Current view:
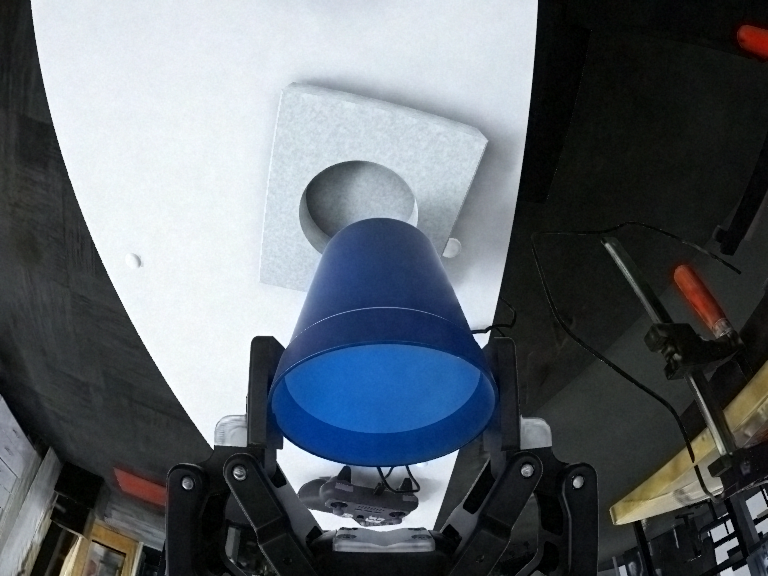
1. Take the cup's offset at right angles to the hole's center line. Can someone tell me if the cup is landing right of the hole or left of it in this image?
It's landing right of it.

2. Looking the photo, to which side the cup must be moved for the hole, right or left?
Left

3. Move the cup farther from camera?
No
